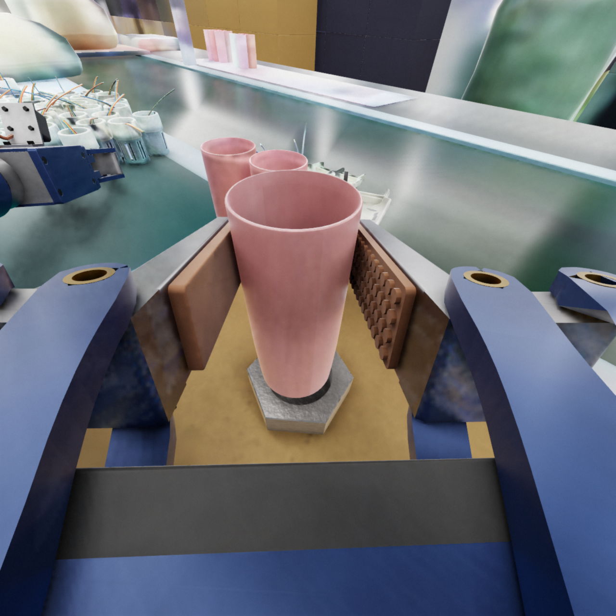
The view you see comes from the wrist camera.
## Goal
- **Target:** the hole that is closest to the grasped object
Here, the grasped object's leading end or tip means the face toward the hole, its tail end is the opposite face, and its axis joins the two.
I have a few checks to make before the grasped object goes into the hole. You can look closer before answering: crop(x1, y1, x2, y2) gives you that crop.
crop(70, 90, 420, 440)
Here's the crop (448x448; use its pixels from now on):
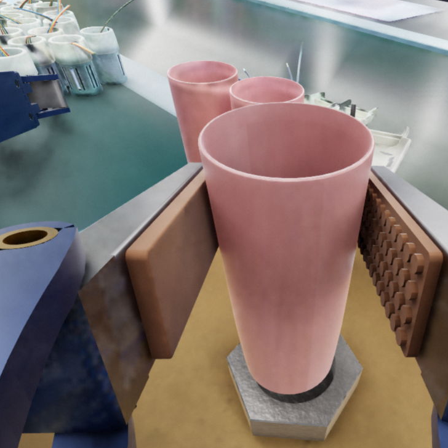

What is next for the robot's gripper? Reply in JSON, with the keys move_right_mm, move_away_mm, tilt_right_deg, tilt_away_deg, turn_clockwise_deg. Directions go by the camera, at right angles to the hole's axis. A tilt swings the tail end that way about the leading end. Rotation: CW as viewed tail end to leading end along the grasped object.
{"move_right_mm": 2.1, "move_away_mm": 3.6, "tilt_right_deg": 1, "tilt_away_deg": -1, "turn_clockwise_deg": 0}

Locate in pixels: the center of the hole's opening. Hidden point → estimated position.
x=294, y=362

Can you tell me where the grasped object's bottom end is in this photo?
x=289, y=354

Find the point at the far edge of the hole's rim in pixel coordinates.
x=294, y=327

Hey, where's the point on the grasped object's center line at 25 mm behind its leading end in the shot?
x=289, y=317

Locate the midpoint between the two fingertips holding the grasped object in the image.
x=288, y=203

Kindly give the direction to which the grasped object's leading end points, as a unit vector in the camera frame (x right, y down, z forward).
[-0.03, 0.68, 0.73]

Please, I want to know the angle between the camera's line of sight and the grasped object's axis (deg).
31

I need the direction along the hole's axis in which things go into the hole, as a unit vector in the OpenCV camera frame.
[-0.04, 0.67, 0.74]

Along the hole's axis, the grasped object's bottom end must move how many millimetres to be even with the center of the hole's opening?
13.6 mm

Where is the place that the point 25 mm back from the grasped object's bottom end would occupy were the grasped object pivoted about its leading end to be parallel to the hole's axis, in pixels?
x=289, y=318

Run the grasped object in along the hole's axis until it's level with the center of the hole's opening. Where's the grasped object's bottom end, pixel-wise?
x=289, y=369
